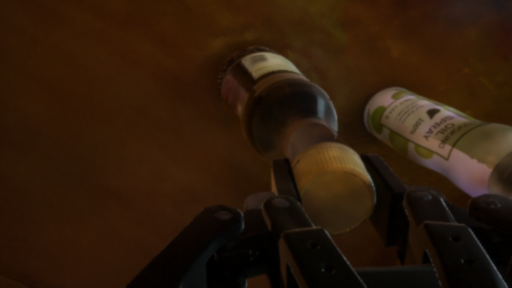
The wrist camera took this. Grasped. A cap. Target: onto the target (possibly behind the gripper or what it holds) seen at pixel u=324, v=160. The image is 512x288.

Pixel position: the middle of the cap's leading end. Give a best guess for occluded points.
[325, 177]
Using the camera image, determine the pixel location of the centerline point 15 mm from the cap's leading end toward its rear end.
[332, 197]
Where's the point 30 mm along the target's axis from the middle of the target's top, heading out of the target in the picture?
[350, 187]
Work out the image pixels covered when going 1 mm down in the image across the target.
2.0
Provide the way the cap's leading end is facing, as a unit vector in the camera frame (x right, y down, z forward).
[-0.02, -0.44, 0.90]
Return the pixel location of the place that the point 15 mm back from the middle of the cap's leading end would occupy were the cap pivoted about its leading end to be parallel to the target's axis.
[338, 192]
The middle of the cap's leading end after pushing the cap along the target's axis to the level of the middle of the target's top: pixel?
[314, 165]
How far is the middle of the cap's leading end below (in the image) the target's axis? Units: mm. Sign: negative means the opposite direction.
+2.2
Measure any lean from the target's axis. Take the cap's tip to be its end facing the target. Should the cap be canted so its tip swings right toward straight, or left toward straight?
Left
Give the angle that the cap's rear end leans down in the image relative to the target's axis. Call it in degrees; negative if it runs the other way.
+7
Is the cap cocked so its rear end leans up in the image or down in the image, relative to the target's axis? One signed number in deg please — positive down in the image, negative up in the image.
+7
